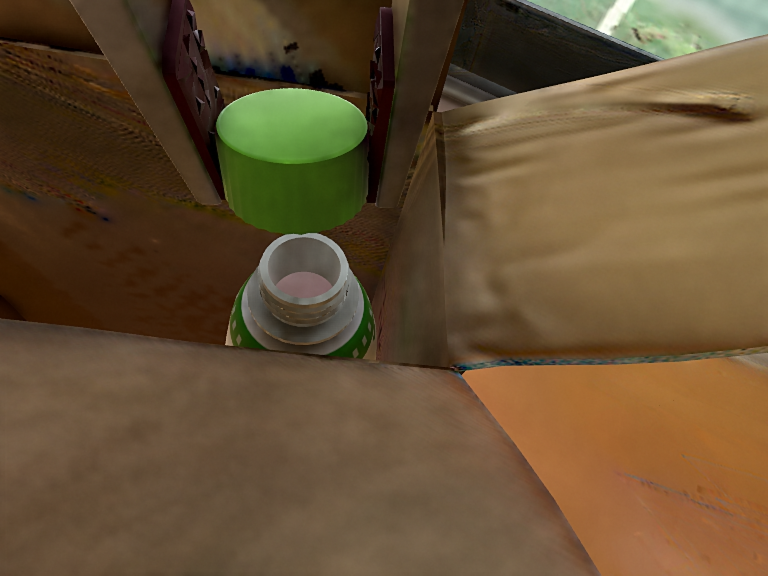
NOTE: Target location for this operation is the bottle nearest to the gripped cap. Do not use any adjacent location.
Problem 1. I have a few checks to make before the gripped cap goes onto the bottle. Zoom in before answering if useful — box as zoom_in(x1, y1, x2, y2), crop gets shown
zoom_in(160, 100, 470, 410)
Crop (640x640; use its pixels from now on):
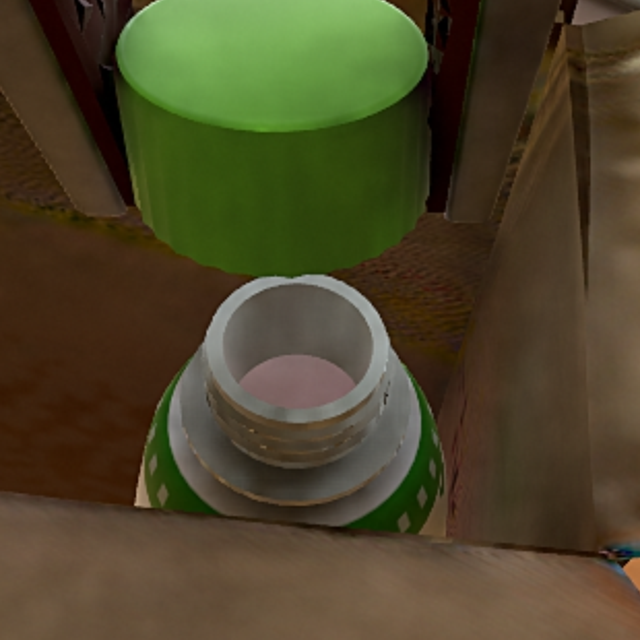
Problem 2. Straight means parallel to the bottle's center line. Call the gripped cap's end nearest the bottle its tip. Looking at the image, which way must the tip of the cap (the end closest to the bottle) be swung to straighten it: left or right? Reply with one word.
left
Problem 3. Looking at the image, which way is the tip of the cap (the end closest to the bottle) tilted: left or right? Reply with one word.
right
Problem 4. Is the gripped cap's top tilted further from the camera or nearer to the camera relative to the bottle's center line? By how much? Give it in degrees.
12.2° further
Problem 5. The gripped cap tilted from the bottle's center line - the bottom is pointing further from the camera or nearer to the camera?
Nearer
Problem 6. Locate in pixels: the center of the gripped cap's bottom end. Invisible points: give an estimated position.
(285, 182)
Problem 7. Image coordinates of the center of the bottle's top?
(298, 343)
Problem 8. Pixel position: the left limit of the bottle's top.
(205, 342)
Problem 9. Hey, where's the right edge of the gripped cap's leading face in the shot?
(428, 182)
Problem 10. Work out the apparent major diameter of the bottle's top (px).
182
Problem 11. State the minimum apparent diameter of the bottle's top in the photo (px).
149
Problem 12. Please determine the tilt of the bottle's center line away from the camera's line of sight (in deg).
32.7
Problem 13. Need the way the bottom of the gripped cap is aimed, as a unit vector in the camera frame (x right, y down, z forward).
[-0.08, 0.67, 0.74]
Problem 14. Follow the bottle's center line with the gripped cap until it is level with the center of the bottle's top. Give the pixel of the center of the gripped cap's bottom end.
(285, 343)
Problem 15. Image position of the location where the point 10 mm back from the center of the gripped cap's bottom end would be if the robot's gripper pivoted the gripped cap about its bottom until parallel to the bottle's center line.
(284, 114)
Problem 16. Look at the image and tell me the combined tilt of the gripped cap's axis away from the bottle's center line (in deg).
12.6
